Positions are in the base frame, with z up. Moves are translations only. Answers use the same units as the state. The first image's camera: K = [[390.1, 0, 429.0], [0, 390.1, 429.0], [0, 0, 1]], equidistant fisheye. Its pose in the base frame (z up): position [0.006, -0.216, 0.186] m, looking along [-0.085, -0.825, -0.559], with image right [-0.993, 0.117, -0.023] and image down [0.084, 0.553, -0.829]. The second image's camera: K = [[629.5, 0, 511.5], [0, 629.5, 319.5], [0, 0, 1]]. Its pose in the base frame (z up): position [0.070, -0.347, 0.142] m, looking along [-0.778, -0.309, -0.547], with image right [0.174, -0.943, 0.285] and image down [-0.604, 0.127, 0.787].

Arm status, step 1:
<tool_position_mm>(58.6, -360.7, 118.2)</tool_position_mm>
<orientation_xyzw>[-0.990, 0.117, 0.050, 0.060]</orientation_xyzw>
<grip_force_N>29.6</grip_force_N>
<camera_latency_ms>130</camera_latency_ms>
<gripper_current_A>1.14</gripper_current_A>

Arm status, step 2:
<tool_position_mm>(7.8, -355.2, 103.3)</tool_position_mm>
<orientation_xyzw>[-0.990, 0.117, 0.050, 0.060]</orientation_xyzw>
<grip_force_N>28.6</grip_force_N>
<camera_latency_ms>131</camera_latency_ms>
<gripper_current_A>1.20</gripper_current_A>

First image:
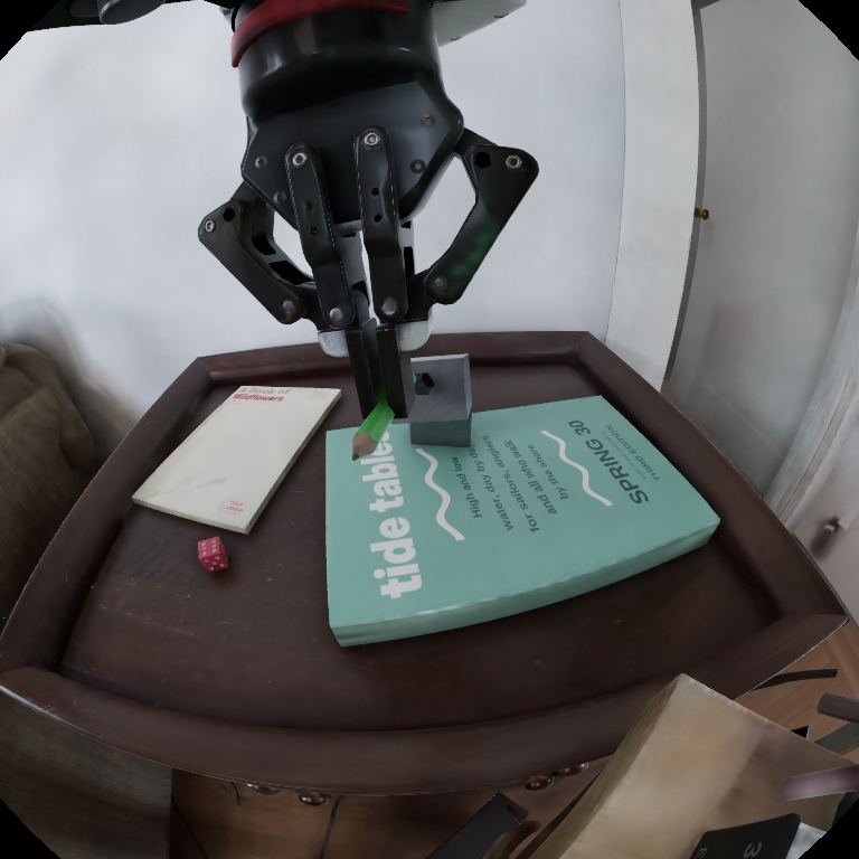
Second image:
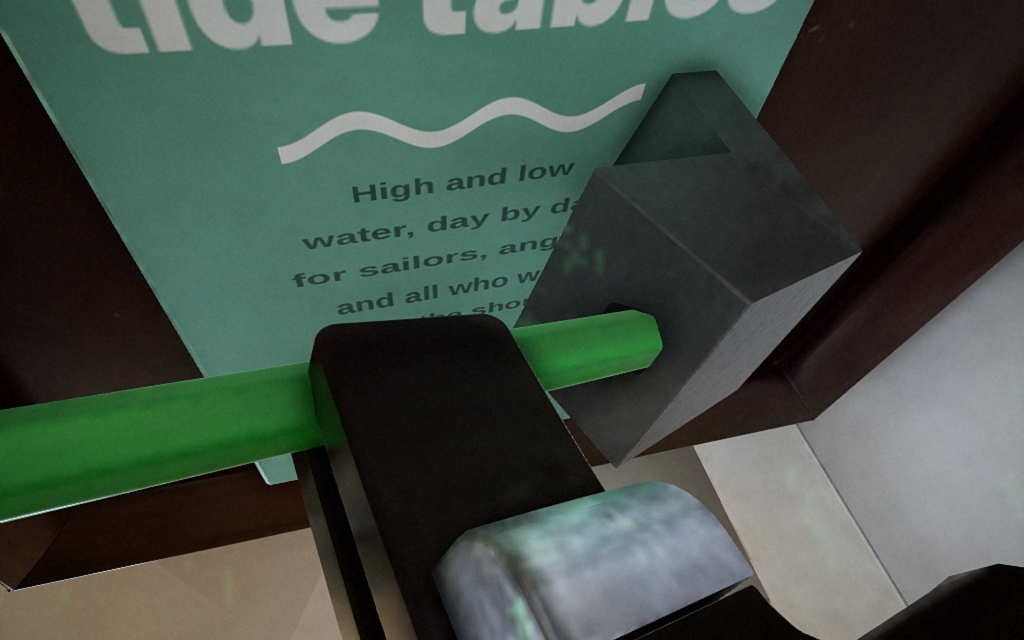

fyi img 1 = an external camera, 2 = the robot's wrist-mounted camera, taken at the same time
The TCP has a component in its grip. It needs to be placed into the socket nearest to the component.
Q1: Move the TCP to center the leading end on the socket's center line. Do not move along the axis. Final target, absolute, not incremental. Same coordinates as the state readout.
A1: (1.8, -352.3, 100.3)

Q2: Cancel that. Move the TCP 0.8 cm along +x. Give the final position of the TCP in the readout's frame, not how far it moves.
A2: (15.8, -355.2, 103.3)

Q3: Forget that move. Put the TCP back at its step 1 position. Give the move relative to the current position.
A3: (50.8, -5.5, 14.9)
